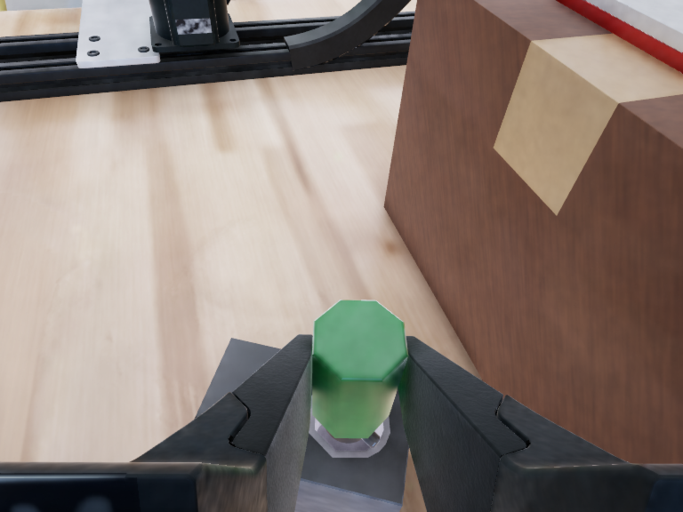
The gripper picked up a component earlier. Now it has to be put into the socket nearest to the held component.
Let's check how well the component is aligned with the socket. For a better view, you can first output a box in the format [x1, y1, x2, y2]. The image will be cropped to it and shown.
[250, 282, 480, 512]
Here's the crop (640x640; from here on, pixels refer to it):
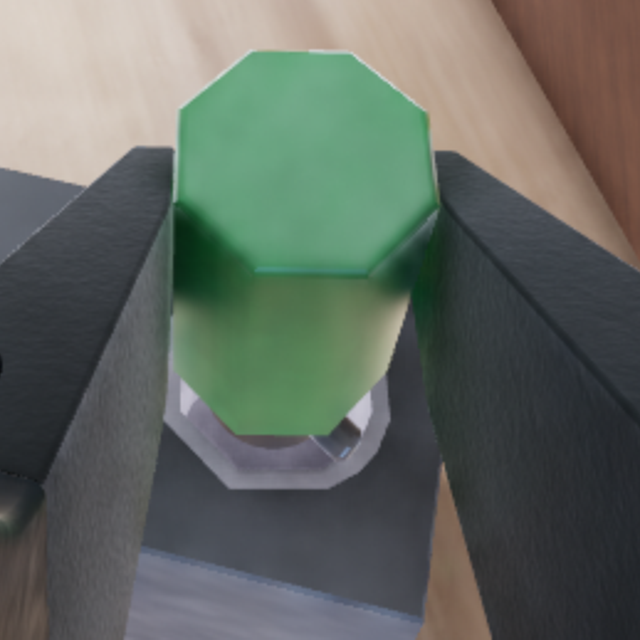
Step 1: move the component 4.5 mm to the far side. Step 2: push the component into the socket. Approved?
Yes. It's already straight, so go ahead.
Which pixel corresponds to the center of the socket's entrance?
(275, 372)
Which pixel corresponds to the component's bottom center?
(270, 387)
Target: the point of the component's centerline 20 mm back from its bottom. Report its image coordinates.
(283, 303)
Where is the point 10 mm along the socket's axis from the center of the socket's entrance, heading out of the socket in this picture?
(281, 333)
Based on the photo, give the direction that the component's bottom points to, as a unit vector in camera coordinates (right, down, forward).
[-0.05, 0.66, 0.75]
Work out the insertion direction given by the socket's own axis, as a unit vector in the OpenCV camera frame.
[-0.05, 0.67, 0.74]
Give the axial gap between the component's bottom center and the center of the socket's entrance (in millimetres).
6.6
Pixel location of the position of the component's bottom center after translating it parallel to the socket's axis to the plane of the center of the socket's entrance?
(266, 411)
